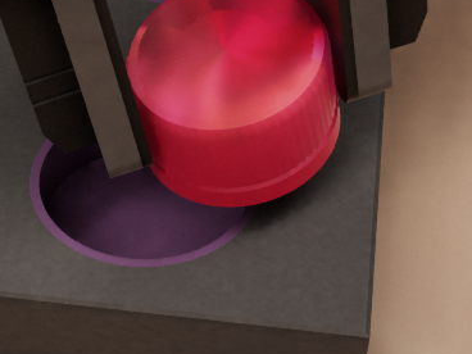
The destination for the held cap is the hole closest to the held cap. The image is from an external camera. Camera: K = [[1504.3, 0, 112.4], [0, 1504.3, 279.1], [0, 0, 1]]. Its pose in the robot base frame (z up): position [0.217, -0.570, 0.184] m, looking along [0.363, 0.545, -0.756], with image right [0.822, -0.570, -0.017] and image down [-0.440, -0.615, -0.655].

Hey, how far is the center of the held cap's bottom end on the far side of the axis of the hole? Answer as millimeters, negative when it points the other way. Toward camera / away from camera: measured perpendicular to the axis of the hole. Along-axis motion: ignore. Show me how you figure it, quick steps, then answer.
Lower end at (240, 125), hole at (145, 178)
Gap along the axis ≈ 8.7 mm
Pushed straight in, it lands at (237, 167)
Its miss has a component of 14.2 px away from the camera
Scale that way ≈ 4.59 px/mm
Offset = 14.2 / 4.59 = 3.1 mm
Final answer: 3.1
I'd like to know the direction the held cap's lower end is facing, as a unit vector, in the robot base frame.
[0.21, 0.00, -0.98]
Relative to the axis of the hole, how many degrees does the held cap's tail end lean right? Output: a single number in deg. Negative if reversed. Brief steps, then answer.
Lower end at (240, 125)
10 mm back along its center line: (231, 82)
If it were straight, that would be at (243, 75)
The difference has a component of 11.7 px left
At about 6.89 px/mm, that's 11.7 / 6.89 = 1.7 mm
Its tail end leans asin(1.7 / 10) = 10° that way, so its lower end points right
Final answer: -10
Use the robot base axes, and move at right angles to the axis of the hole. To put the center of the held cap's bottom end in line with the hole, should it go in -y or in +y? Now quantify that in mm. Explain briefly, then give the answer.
Move right ≈ -14.2 mm, along [0.79, -0.62, 0.00]
Move away from the camera ≈ -3.1 mm, along [0.62, 0.79, 0.00]
y: -14.2 × -0.62 + -3.1 × 0.79 = 6.4 mm
Final answer: +y, 6.4 mm
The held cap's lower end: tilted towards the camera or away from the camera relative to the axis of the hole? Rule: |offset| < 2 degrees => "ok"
away
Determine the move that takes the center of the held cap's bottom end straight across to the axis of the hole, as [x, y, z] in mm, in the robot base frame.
[-13.1, 6.3, 0.0]
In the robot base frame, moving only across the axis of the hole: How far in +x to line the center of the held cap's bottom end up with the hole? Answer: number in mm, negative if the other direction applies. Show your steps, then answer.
Move right ≈ -14.2 mm, along [0.79, -0.62, 0.00]
Move away from the camera ≈ -3.1 mm, along [0.62, 0.79, 0.00]
x: -14.2 × 0.79 + -3.1 × 0.62 = -13.1 mm
Final answer: -13.1
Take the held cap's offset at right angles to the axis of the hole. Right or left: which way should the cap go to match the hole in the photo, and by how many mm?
Left, 14.2 mm
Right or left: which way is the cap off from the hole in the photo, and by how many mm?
Right, 14.2 mm
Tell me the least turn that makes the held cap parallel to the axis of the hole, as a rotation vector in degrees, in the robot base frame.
[0, 12, 0]
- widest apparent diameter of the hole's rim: 212 px
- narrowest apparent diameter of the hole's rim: 153 px
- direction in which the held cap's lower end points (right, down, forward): [0.19, 0.55, 0.82]
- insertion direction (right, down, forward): [0.02, 0.65, 0.76]
